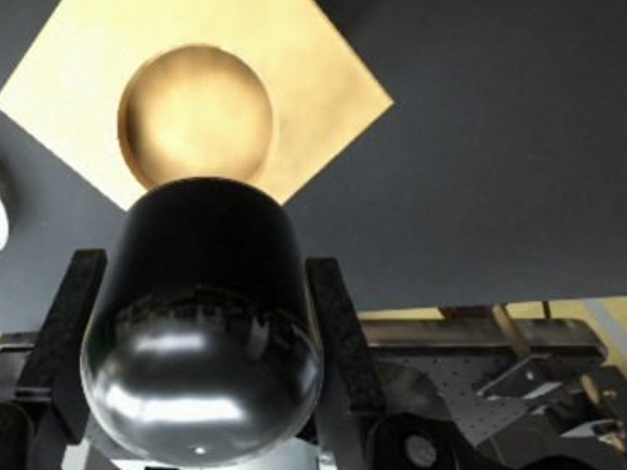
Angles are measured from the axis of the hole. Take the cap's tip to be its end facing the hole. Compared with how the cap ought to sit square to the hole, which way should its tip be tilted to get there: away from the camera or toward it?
Away from the camera

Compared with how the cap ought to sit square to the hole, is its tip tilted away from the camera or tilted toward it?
Toward it

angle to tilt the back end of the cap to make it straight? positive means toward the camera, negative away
+15°

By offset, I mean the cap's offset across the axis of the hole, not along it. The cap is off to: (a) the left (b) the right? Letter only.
b

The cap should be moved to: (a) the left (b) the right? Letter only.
a

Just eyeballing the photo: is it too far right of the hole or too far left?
It's too far right.

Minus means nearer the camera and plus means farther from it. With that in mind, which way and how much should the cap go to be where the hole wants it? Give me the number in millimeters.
-29.5 mm

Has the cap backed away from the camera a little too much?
Yes
